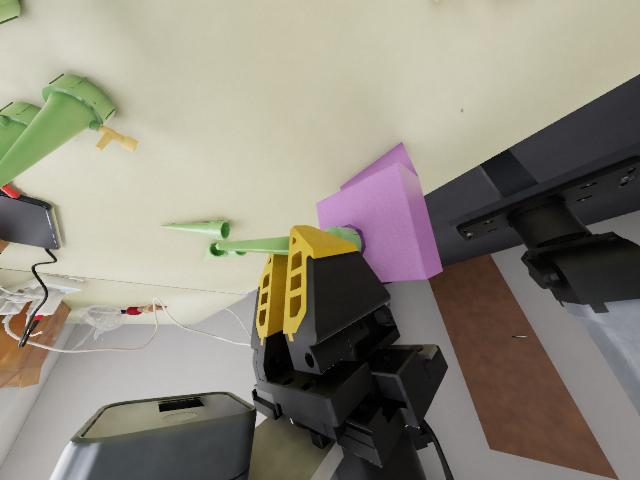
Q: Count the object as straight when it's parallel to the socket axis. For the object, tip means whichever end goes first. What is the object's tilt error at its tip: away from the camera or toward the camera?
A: The tip is off by 5.9° toward the camera.

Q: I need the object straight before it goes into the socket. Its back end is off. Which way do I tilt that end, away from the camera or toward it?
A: Toward the camera.

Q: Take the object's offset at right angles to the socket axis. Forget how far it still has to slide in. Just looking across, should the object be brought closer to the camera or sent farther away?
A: farther away

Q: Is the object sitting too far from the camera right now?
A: No

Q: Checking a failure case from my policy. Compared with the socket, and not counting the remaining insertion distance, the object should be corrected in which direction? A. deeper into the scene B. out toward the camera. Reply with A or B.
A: A
